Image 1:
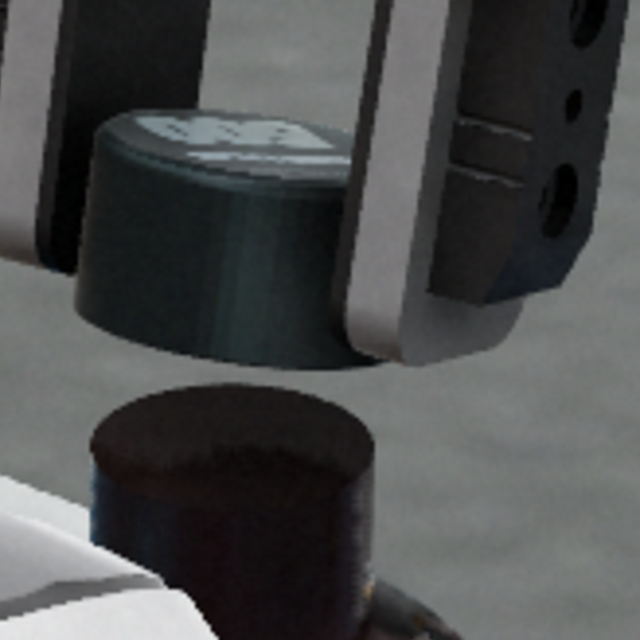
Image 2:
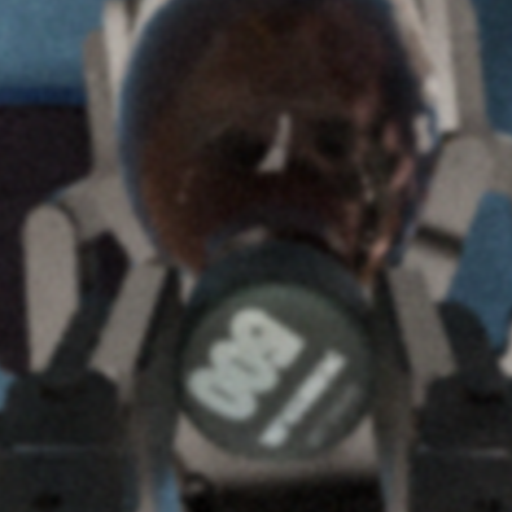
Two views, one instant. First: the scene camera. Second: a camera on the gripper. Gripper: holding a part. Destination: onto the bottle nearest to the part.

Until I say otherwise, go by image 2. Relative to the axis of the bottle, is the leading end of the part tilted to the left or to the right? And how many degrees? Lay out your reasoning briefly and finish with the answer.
Leading end at (276, 330)
10 mm back along its center line: (275, 360)
If it were straight, that would be at (276, 374)
The difference has a component of 0.5 px to the left
At about 7.22 px/mm, that's 0.5 / 7.22 = 0.1 mm
Its tail end leans asin(0.1 / 10) = 1° that way, so its leading end points to the right
Final answer: Right, 1°

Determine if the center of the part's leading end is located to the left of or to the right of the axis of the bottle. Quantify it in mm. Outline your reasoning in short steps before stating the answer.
Leading end at (276, 330), bottle at (276, 291)
Gap along the axis ≈ 10.7 mm
Pushed straight on, it lands at (277, 288)
Its miss has a component of 0.2 px to the right
Scale that way ≈ 6.48 px/mm
Offset = 0.2 / 6.48 = 0.0 mm
Final answer: 0.0 mm

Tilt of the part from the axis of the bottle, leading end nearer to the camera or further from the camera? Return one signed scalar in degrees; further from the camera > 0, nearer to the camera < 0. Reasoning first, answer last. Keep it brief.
Leading end at (276, 330)
10 mm back along its center line: (275, 360)
If it were straight, that would be at (276, 374)
The difference has a component of 13.2 px nearer to the camera
At about 5.5 px/mm, that's 13.2 / 5.5 = 2.4 mm
Its tail end leans asin(2.4 / 10) = 14° that way, so its leading end points further from the camera
Final answer: +14
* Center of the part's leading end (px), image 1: (238, 327)
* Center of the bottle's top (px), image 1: (232, 445)
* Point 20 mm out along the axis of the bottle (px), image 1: (235, 228)
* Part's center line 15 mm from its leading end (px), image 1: (262, 153)
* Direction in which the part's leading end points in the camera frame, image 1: [-0.13, 0.96, 0.24]
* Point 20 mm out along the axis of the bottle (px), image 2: (276, 375)
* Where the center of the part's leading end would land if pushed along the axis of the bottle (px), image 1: (236, 442)
